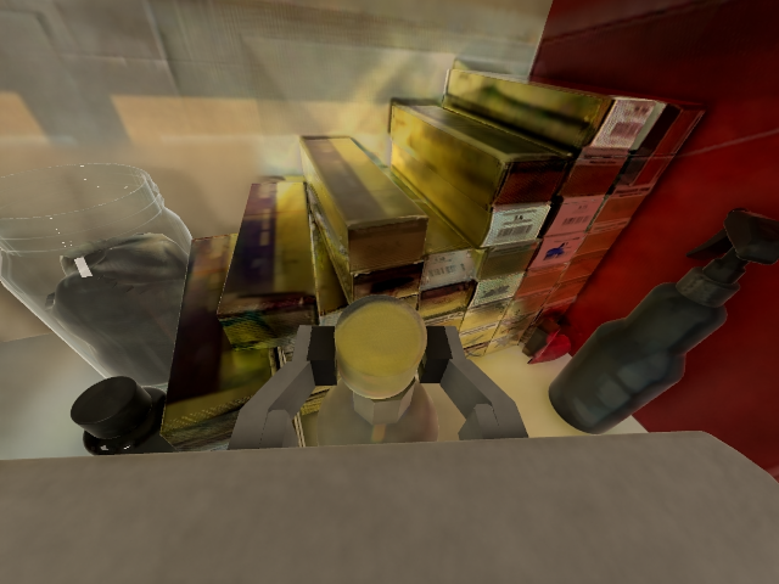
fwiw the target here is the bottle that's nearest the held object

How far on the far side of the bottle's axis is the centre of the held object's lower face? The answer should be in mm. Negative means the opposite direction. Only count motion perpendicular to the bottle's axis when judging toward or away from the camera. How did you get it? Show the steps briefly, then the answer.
Bottom at x=377, y=359, bottle at x=383, y=372
Gap along the axis ≈ 5.7 mm
Pushed straight on, it lands at x=376, y=367
Its miss has a component of 4.7 px away from the camera
Scale that way ≈ 1.99 px/mm
Offset = 4.7 / 1.99 = 2.4 mm
So: 2.4

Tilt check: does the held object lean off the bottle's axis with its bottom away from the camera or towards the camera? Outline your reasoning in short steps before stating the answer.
Bottom at x=377, y=359
20 mm back along its center line: x=380, y=336
If it were straight, that would be at x=379, y=328
The difference has a component of 7.5 px towards the camera
At about 2.06 px/mm, that's 7.5 / 2.06 = 3.6 mm
Its upper end leans asin(3.6 / 20) = 10° that way, so its bottom points away from the camera
So: away

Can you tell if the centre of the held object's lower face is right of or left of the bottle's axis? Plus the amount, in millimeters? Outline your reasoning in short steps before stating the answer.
Bottom at x=377, y=359, bottle at x=383, y=372
Gap along the axis ≈ 5.7 mm
Pushed straight on, it lands at x=376, y=367
Its miss has a component of 7.3 px left
Scale that way ≈ 2.29 px/mm
Offset = 7.3 / 2.29 = 3.2 mm
So: left, 3.2 mm
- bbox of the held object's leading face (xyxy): [337, 325, 416, 400]
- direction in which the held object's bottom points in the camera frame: [-0.09, 0.61, 0.79]
